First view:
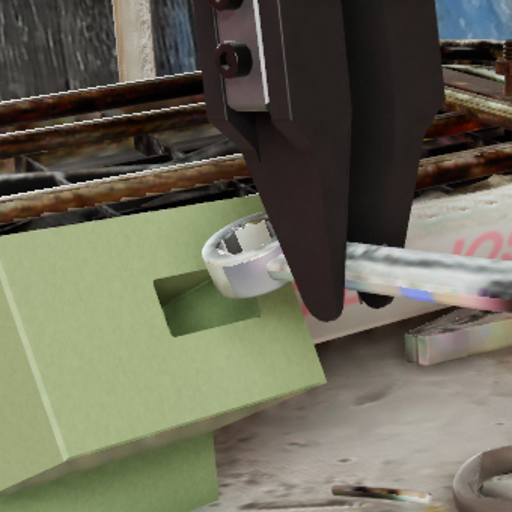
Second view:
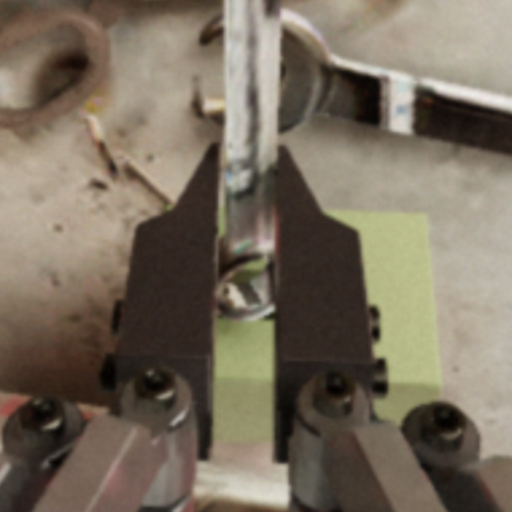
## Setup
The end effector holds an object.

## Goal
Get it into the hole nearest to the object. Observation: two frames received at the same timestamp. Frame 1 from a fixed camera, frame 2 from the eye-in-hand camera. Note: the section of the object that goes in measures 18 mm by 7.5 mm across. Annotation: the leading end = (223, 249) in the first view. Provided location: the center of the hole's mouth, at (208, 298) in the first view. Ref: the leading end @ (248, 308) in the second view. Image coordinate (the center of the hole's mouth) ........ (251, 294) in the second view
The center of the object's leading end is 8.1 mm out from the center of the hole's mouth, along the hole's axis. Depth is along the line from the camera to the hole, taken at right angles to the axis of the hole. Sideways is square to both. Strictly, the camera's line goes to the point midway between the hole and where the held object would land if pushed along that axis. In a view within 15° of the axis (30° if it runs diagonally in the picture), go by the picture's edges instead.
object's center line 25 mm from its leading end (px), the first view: (321, 260)
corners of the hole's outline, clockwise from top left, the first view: (151, 280), (243, 261), (262, 315), (171, 338)
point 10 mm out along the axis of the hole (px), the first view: (239, 281)
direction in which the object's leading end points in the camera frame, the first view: [-0.77, -0.12, 0.63]
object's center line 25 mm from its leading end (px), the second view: (247, 206)
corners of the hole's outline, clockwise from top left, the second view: (203, 268), (302, 271), (302, 320), (198, 317)
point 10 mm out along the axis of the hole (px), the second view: (251, 272)
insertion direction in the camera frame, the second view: [-0.03, 0.65, 0.76]
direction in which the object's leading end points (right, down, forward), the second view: [-0.01, 0.90, 0.43]
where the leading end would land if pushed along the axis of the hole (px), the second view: (248, 324)
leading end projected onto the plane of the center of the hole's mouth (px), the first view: (198, 263)
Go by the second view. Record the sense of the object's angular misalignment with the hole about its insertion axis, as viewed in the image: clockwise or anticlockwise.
anticlockwise
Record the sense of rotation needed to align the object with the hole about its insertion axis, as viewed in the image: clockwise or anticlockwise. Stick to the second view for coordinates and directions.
clockwise
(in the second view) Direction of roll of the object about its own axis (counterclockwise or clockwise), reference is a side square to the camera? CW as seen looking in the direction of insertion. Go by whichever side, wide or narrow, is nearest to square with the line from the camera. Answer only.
counterclockwise
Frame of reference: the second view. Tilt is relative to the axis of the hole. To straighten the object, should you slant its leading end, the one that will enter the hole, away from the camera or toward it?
away
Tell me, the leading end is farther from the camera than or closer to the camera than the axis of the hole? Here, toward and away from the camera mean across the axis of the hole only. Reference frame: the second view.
closer
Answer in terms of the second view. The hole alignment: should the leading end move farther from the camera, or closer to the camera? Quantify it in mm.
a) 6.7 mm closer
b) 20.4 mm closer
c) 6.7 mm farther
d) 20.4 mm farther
c
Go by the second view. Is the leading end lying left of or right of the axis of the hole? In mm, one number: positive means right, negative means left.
-0.7
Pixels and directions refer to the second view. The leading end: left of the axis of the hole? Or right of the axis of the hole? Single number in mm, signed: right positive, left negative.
-0.7
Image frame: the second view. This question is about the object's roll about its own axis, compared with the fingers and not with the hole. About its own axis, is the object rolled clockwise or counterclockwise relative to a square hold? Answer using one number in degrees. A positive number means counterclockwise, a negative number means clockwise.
22
